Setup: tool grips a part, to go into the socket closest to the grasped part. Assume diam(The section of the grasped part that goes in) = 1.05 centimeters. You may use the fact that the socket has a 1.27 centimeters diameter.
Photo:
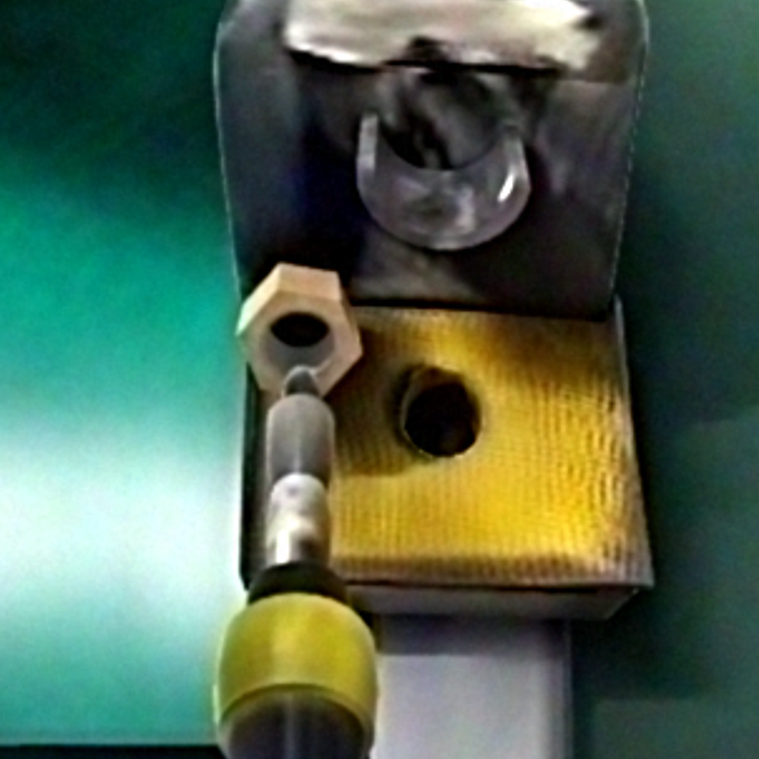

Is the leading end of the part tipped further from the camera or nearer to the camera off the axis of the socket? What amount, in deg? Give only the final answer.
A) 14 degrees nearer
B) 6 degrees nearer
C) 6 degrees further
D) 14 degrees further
A

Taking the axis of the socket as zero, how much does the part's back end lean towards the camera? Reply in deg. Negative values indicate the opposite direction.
-14

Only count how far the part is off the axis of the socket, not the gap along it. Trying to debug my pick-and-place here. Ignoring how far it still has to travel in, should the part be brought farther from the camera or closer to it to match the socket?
Closer

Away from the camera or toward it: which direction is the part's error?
Away from the camera.

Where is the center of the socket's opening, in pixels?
(299, 344)

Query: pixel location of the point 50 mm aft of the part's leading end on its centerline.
(298, 552)

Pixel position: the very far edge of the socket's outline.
(299, 377)

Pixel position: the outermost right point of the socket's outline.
(335, 345)

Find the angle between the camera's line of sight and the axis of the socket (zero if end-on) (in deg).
15 degrees

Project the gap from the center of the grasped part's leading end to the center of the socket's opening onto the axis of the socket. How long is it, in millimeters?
7.6 mm

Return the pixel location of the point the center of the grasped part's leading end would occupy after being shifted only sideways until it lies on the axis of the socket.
(299, 356)

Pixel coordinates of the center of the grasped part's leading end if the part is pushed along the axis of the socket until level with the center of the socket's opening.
(301, 358)
